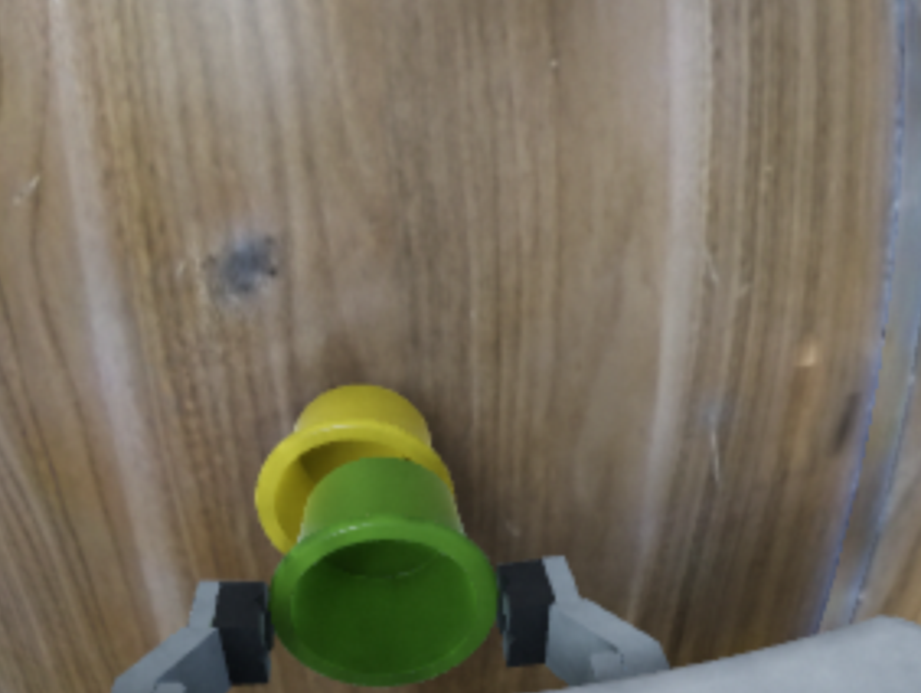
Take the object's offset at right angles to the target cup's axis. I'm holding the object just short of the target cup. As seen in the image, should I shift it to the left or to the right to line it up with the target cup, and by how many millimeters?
To the left, 7.2 mm
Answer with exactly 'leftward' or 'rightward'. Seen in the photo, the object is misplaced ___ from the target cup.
rightward
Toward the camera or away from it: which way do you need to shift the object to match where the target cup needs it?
Away
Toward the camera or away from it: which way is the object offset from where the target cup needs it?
Toward
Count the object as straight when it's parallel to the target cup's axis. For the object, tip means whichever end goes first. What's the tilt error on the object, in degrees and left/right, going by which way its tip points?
3° left
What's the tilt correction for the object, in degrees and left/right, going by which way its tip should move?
3° right
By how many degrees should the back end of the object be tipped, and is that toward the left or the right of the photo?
3°, toward the left.
